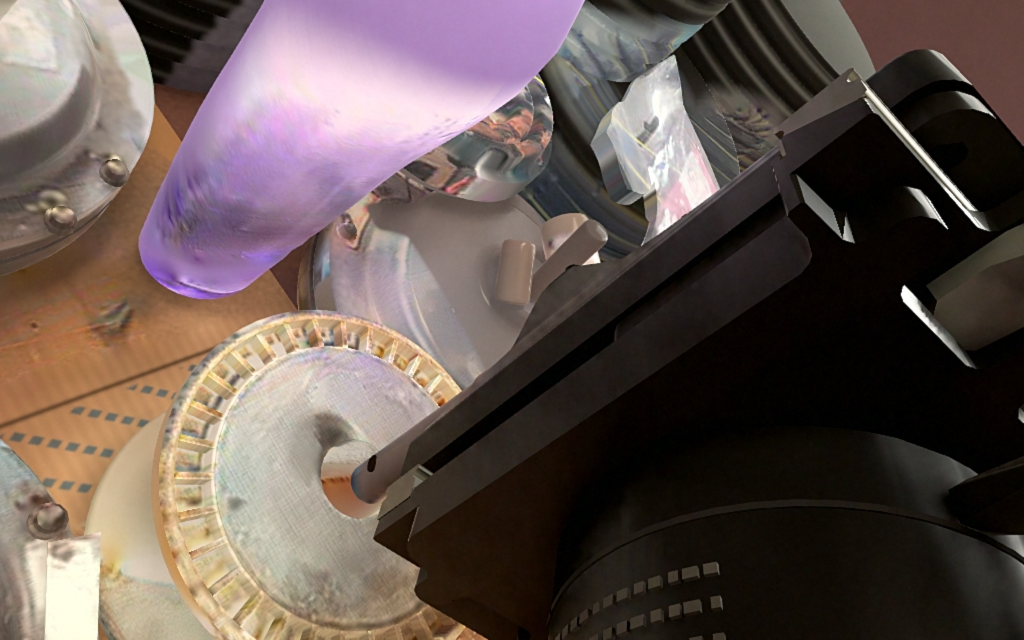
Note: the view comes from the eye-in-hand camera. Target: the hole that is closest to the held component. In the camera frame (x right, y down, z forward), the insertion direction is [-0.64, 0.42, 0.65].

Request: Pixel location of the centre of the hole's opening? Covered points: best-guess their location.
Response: (357, 478)
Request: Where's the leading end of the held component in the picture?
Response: (368, 484)
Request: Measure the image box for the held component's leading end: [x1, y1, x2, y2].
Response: [350, 464, 386, 504]
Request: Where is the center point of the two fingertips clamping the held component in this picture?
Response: (605, 288)
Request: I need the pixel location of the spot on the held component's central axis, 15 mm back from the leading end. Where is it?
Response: (392, 468)
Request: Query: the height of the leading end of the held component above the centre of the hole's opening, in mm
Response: 3 mm
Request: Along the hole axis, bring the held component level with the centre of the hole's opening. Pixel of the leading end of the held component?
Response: (363, 486)
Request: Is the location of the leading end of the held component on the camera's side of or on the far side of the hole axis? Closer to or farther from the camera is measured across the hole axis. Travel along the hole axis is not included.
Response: far side
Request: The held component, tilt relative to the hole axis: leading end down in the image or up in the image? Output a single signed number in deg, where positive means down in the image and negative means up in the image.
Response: 4
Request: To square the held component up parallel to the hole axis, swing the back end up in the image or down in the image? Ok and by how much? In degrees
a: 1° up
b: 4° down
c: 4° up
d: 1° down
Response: b
